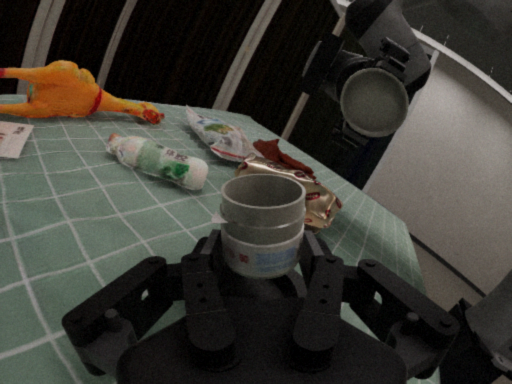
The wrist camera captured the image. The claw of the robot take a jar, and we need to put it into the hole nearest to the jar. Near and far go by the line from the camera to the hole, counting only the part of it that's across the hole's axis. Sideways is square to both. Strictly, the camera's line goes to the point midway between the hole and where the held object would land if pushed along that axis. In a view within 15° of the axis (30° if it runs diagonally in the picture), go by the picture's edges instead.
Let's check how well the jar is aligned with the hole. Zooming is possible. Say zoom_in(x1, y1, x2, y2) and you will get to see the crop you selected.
zoom_in(120, 120, 370, 370)
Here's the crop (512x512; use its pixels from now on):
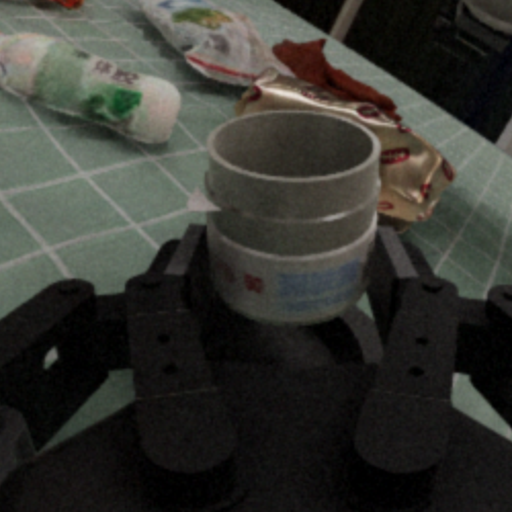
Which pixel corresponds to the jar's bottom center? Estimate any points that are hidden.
(289, 277)
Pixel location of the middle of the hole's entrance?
(300, 338)
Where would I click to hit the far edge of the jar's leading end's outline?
(314, 237)
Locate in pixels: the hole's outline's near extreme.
(271, 382)
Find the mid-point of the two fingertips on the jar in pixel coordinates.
(290, 260)
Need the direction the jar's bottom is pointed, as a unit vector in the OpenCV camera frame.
[-0.01, 0.91, 0.41]
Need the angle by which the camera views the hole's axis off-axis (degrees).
51
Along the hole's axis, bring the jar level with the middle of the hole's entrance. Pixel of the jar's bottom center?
(260, 321)
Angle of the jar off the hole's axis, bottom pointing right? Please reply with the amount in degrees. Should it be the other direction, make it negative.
23
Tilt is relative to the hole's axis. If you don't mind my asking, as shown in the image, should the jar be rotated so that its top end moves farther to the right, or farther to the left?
Its top end should move 23° farther to the right.
